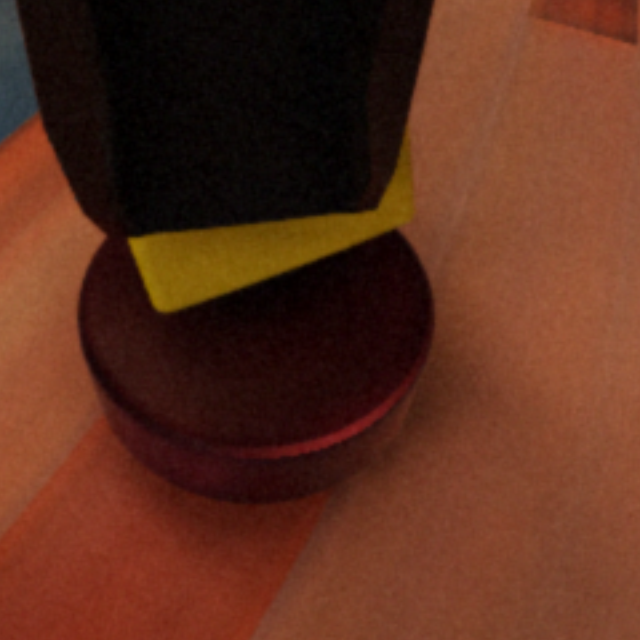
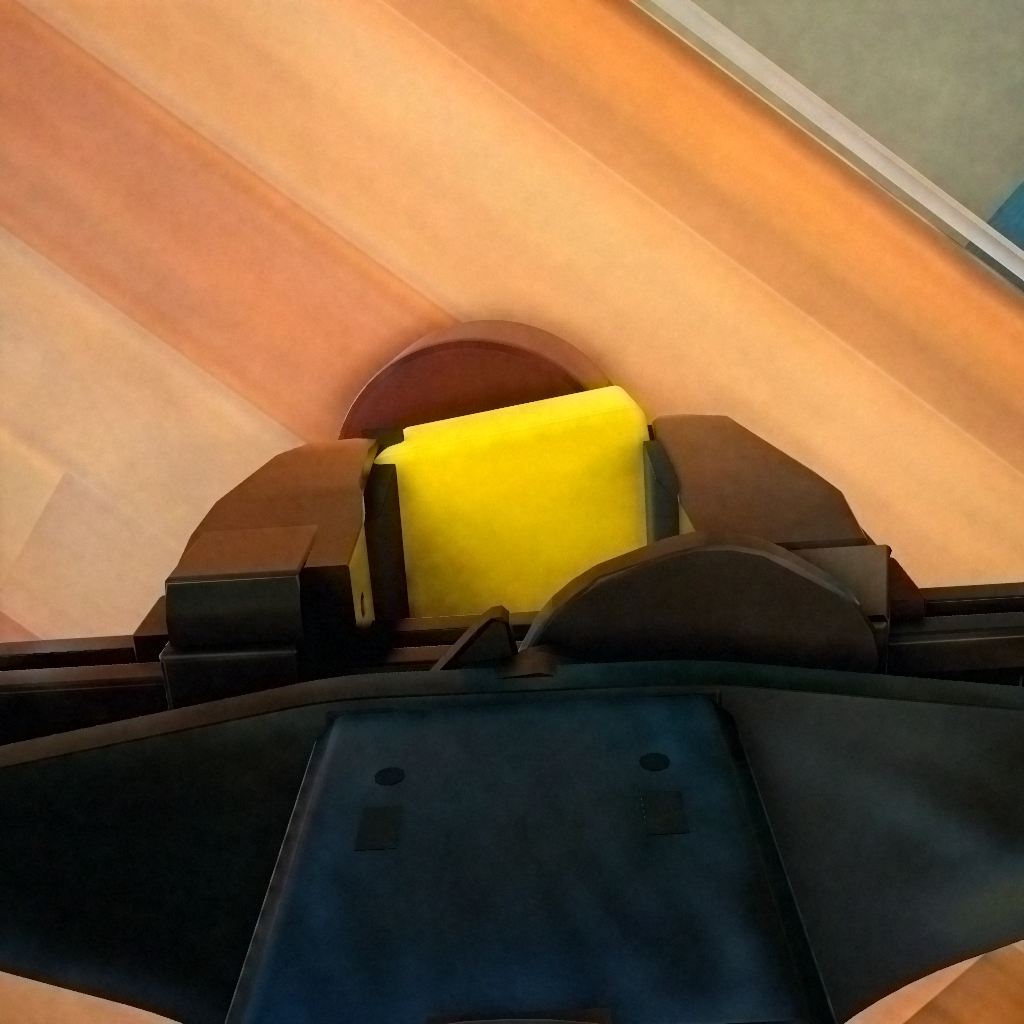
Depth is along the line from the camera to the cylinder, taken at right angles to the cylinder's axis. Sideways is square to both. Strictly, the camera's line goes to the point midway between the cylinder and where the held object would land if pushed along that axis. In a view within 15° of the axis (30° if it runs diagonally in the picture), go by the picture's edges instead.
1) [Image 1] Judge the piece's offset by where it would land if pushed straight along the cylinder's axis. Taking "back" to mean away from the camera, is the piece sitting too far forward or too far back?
too far back
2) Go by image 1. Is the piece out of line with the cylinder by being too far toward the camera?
No
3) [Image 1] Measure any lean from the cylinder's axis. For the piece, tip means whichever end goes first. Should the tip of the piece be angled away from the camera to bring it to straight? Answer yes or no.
yes
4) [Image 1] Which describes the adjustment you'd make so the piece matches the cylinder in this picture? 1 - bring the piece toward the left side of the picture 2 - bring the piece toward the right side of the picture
2
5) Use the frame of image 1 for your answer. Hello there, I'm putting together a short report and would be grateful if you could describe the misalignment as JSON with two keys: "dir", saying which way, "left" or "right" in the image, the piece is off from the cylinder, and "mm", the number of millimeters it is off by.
{"dir": "left", "mm": 1.0}
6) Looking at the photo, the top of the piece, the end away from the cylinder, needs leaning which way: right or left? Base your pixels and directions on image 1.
right
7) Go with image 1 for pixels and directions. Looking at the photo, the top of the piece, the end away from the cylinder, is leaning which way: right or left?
left
